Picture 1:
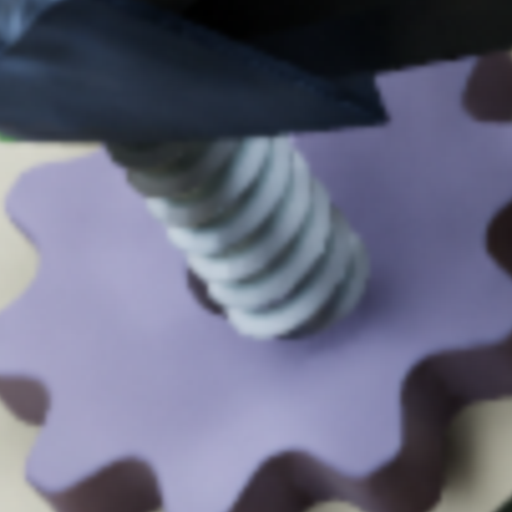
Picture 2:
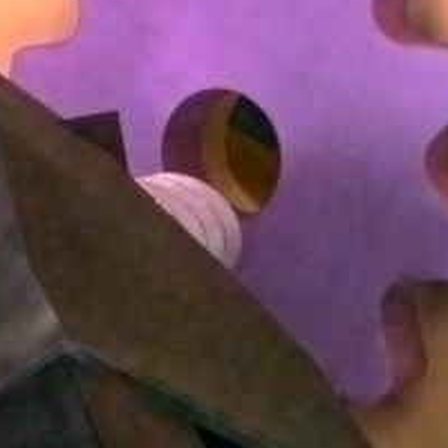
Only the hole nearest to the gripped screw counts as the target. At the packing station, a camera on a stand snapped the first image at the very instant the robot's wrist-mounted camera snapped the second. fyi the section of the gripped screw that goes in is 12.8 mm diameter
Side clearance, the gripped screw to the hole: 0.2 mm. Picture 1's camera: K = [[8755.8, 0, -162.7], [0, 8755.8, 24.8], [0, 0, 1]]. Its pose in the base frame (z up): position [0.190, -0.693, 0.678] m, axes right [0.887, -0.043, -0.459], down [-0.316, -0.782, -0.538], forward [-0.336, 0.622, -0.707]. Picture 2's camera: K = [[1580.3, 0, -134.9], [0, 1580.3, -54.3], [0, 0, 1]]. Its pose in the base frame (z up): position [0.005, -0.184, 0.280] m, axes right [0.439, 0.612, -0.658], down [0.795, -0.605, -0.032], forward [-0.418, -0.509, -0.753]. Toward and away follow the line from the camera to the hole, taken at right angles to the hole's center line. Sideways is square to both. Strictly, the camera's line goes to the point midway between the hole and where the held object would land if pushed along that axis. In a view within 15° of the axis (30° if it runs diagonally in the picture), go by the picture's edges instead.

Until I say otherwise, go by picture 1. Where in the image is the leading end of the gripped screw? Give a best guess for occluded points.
[310, 287]

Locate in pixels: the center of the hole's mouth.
[257, 248]

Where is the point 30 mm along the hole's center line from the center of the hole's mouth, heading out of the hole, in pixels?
[99, 55]

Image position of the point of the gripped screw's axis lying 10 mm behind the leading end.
[260, 218]

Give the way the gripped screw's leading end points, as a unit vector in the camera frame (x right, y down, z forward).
[0.44, 0.58, 0.68]

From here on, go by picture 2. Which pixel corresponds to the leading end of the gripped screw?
[194, 228]

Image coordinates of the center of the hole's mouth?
[218, 155]

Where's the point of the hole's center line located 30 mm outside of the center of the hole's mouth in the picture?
[48, 178]

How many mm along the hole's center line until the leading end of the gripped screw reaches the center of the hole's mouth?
1 mm

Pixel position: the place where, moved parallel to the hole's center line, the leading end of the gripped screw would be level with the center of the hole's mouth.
[198, 227]

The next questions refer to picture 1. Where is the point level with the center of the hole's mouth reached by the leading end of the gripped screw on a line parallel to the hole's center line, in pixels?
[314, 292]

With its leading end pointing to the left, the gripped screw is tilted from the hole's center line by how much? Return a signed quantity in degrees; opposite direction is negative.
+2

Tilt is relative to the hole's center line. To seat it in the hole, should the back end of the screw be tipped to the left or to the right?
left

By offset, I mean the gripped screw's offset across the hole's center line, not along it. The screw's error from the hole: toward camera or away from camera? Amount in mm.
Toward camera, 8 mm.

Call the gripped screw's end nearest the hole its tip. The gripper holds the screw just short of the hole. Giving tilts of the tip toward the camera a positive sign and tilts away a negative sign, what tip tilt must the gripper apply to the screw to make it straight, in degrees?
-2°
